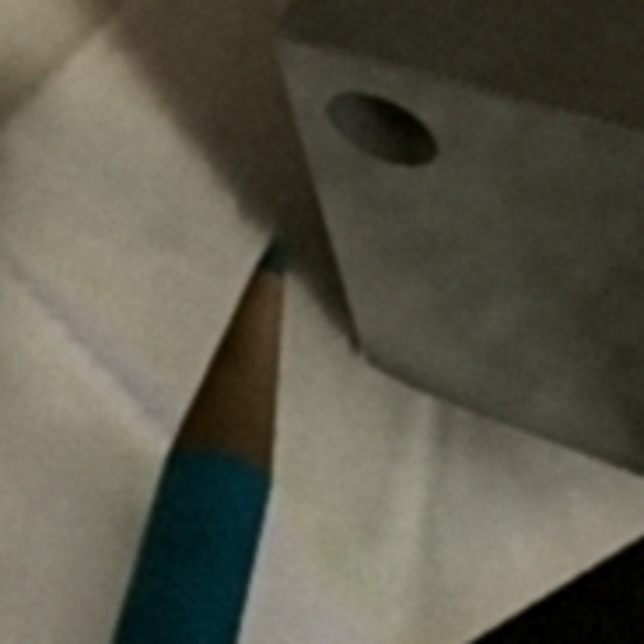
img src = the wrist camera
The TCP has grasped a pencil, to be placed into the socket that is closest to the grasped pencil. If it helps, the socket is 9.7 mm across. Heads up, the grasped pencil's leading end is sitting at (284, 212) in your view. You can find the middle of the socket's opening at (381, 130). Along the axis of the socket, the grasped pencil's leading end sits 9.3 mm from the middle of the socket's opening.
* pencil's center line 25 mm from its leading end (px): (196, 558)
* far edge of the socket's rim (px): (368, 154)
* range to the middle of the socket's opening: 9.8 cm
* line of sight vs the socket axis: 62 deg
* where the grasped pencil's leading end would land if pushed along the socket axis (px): (334, 115)
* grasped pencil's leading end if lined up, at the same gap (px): (334, 229)
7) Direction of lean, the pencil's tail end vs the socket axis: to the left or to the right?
right
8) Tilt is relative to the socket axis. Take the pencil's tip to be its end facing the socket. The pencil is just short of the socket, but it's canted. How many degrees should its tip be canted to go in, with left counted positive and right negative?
-11°
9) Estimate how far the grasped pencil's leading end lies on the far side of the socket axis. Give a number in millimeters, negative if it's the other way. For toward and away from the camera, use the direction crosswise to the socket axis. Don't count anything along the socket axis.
+1.4
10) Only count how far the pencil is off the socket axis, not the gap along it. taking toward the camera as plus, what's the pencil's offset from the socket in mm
-1.4 mm
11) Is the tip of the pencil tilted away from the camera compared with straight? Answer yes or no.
yes
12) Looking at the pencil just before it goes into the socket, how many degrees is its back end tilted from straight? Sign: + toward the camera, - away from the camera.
+11°
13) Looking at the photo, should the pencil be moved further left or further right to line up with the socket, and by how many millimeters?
Further right, 4.0 mm
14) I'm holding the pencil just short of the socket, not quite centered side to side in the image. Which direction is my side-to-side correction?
Rightward.
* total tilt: 16 deg
